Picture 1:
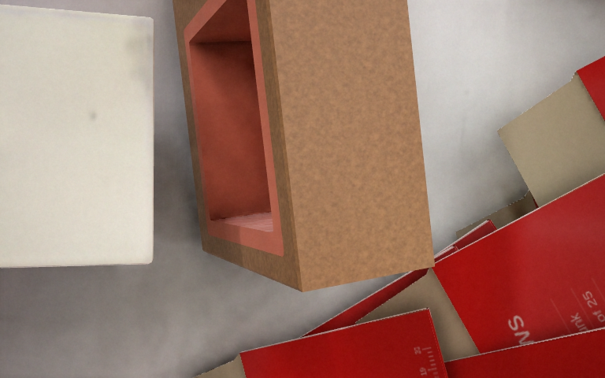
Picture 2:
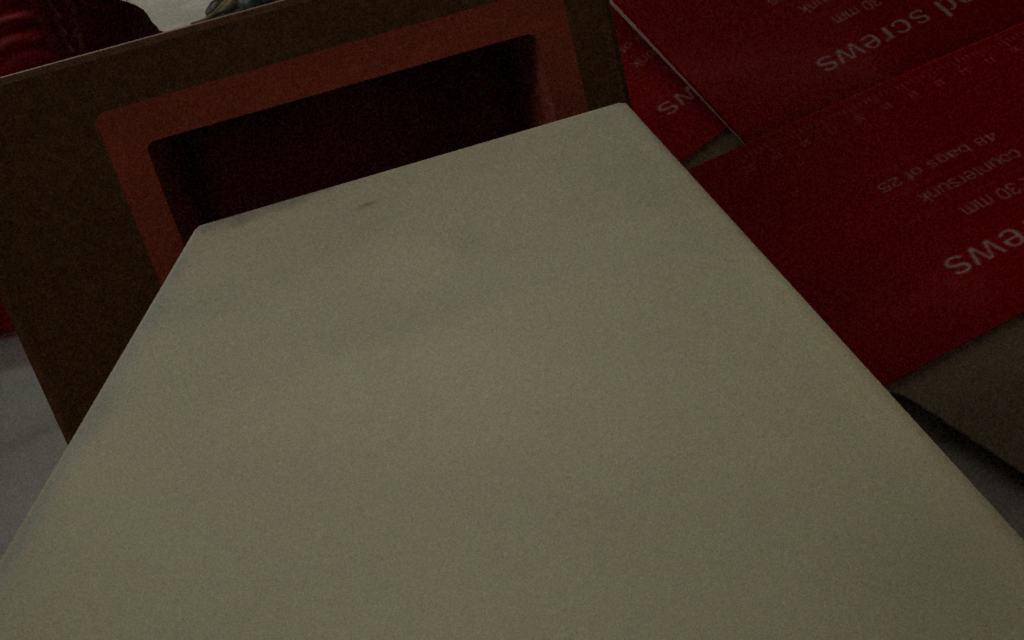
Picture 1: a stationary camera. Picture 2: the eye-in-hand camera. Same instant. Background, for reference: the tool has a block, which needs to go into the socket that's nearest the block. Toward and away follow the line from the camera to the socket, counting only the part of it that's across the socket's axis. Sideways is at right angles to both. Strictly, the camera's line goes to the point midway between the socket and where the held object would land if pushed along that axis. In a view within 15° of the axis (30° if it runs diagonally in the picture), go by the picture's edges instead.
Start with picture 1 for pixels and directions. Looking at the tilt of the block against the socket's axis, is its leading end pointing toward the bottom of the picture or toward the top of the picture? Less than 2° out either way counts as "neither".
down

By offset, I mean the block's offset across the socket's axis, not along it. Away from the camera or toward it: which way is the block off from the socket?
away

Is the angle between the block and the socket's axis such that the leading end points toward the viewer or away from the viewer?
toward

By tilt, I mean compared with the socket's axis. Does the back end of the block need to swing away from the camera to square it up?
No

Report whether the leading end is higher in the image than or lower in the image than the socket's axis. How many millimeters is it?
lower, 8.1 mm

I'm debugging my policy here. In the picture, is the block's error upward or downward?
Downward

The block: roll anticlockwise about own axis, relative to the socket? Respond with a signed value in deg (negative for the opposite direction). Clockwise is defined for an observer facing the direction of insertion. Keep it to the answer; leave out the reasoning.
+1
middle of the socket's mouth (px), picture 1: [224, 121]
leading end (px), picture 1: [146, 150]
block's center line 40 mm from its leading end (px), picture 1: [28, 147]
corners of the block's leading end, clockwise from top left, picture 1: [155, 16], [153, 264], [139, 246], [141, 71]
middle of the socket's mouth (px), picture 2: [406, 289]
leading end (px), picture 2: [477, 373]
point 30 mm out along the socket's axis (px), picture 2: [423, 335]
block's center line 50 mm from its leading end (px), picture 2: [498, 533]
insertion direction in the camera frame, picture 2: [-0.20, -0.30, 0.93]
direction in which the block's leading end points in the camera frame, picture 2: [-0.09, -0.40, 0.91]
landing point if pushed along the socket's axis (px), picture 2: [455, 327]
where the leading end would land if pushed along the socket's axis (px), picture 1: [219, 143]
